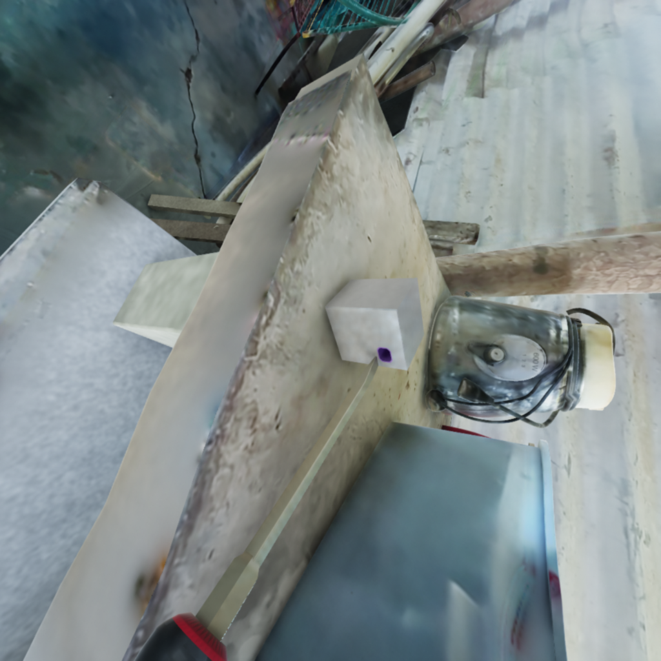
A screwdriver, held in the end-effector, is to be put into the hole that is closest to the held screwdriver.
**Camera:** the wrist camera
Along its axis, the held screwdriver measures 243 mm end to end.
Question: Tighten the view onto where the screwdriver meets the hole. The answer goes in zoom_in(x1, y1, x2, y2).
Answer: zoom_in(340, 310, 440, 410)
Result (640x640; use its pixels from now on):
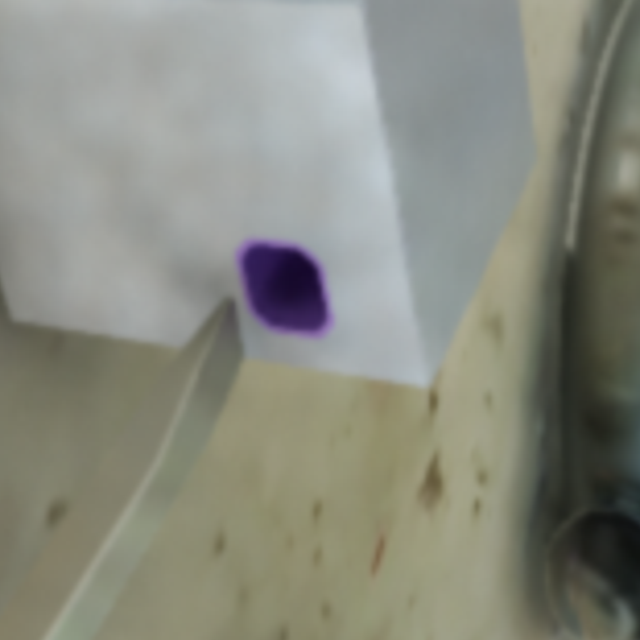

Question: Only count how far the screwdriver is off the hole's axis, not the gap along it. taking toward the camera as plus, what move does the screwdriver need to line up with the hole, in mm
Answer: +7.0 mm

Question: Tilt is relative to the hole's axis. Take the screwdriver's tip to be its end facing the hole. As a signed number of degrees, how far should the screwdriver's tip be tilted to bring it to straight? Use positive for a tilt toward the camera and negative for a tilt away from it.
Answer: +5°

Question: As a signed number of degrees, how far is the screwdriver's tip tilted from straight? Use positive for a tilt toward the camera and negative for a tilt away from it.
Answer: -5°

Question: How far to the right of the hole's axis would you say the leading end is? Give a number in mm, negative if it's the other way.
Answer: -2.2

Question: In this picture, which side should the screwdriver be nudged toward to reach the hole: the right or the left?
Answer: It should be nudged toward the right.
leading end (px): (235, 327)
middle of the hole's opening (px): (284, 288)
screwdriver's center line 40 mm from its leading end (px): (65, 597)
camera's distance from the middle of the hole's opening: 18.3 cm
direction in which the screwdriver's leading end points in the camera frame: [0.48, -0.51, 0.71]
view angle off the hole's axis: 47°
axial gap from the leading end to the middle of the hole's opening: 1.6 mm
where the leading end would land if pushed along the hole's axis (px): (241, 317)
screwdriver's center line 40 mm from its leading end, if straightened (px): (59, 621)
